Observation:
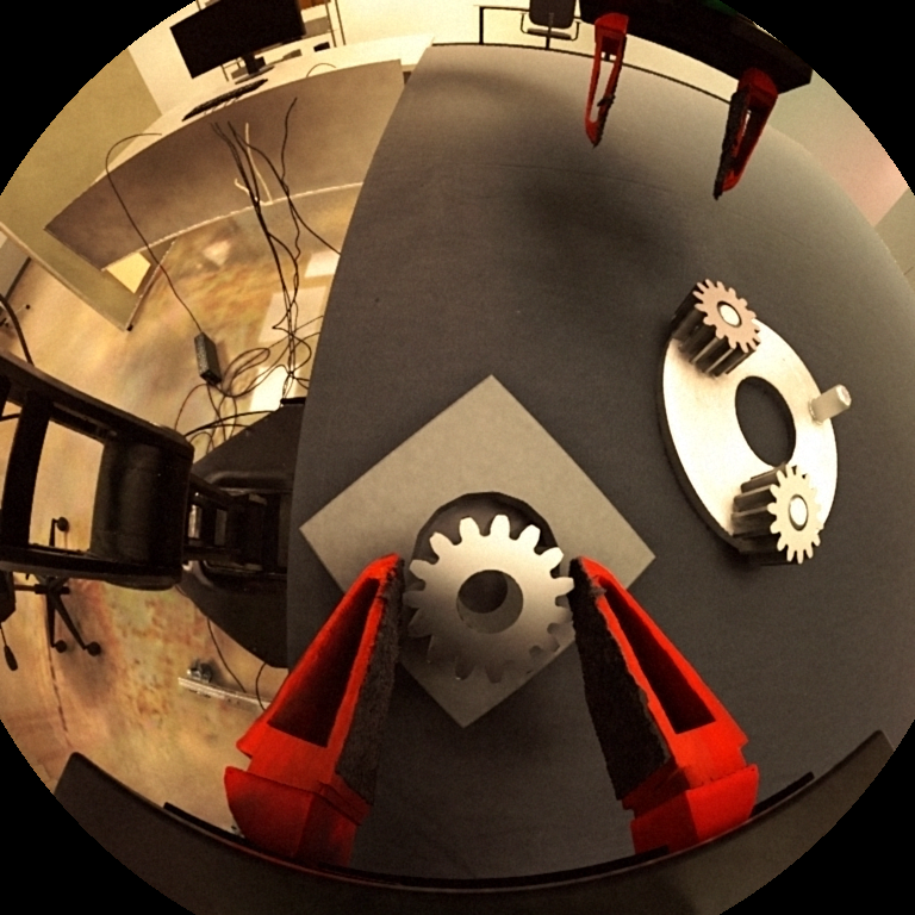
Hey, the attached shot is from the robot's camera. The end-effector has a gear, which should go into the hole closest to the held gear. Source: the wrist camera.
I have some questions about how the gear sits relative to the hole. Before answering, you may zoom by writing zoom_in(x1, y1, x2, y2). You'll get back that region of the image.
zoom_in(290, 430, 620, 760)
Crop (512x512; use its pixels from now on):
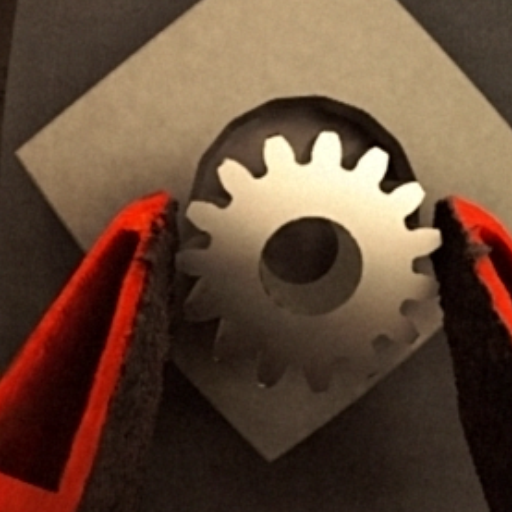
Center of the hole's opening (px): (305, 210)
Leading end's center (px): (299, 246)
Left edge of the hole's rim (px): (188, 209)
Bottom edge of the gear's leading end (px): (299, 348)
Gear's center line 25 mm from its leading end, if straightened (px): (307, 261)
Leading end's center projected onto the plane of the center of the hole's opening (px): (299, 245)

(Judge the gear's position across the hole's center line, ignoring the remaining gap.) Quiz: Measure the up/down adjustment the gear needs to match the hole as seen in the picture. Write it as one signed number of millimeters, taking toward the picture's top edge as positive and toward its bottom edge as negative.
+7 mm

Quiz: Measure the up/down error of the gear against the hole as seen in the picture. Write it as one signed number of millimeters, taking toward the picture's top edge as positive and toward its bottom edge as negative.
-7 mm

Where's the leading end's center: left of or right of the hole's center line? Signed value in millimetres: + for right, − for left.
-1

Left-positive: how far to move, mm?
-1 mm

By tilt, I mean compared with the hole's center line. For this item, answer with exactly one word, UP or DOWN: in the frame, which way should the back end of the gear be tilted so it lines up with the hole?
UP

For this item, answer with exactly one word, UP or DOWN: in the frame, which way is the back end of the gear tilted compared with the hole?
DOWN

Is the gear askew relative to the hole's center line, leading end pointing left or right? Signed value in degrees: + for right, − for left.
-1.4
